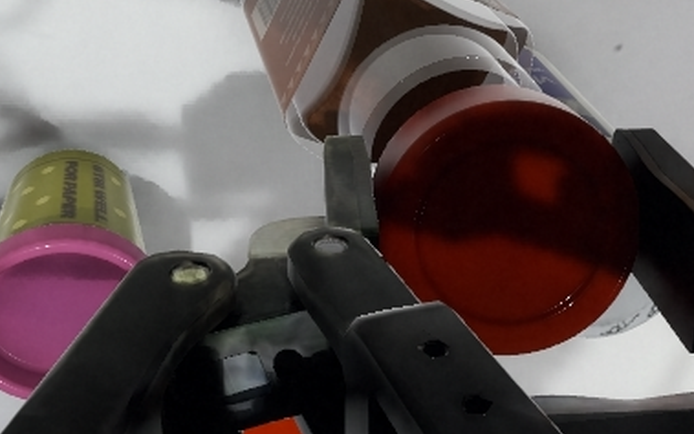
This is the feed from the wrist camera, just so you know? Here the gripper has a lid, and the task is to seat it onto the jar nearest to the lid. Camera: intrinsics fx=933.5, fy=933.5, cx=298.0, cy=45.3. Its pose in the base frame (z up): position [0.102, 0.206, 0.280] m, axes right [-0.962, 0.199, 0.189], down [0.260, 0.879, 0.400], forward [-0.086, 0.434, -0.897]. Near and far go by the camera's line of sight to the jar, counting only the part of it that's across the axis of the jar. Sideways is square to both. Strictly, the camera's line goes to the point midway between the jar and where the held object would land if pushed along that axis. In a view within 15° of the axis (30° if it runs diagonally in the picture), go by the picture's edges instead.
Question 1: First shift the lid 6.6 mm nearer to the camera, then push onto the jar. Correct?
Not yet. Tilt the lid's tail end 19° further from the camera, pivoting on its leading end. Then make that move, and guide it straight on.

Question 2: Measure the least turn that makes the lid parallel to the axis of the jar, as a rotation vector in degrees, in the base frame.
[-18, -6, 0]

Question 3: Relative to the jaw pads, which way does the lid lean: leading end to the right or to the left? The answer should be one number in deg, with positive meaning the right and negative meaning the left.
0

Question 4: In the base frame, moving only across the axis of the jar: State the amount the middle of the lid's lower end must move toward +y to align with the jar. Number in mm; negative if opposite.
-6.3

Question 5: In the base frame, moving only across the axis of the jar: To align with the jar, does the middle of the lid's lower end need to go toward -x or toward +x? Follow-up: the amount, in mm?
+x, 2.0 mm

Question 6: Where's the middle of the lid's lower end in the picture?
(491, 206)

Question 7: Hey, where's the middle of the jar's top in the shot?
(456, 150)

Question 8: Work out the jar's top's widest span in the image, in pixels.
206 px

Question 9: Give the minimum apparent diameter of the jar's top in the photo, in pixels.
168 px

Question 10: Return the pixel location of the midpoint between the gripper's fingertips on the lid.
(484, 174)

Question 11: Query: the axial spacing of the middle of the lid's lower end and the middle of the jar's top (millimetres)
10.4 mm

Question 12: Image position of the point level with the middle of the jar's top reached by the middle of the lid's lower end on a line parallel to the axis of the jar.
(471, 175)
